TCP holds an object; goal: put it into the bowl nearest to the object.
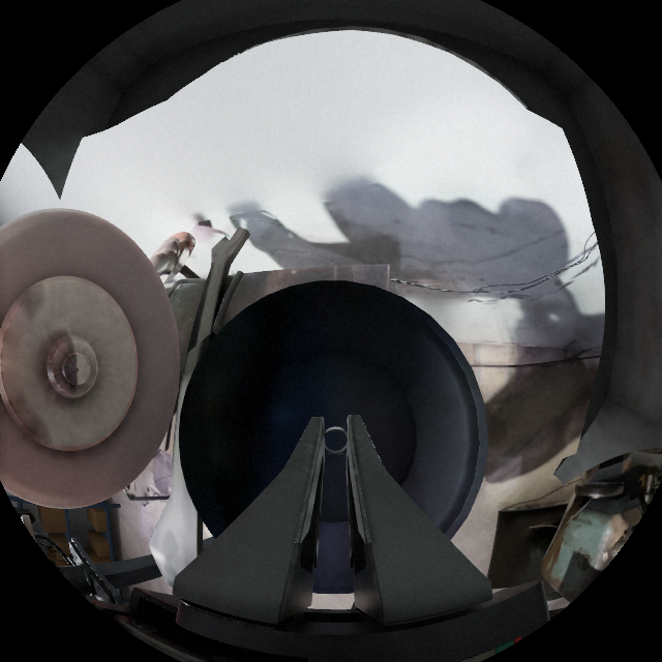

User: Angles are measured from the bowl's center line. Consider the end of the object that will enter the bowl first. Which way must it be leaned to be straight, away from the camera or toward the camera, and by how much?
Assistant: Toward the camera, 15°
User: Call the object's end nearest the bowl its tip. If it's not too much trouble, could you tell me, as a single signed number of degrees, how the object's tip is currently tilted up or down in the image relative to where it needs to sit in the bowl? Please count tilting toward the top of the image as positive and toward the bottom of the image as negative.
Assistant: +12°
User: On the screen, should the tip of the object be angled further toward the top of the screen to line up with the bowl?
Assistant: No
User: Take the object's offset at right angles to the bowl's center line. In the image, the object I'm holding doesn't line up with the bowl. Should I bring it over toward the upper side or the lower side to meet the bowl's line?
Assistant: upper
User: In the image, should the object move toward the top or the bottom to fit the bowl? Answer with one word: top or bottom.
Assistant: top
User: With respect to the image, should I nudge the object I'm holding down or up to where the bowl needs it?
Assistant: up
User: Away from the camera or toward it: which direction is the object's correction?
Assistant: Away from the camera.
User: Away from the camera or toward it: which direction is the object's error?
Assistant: Toward the camera.
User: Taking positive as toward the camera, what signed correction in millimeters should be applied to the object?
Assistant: -25 mm
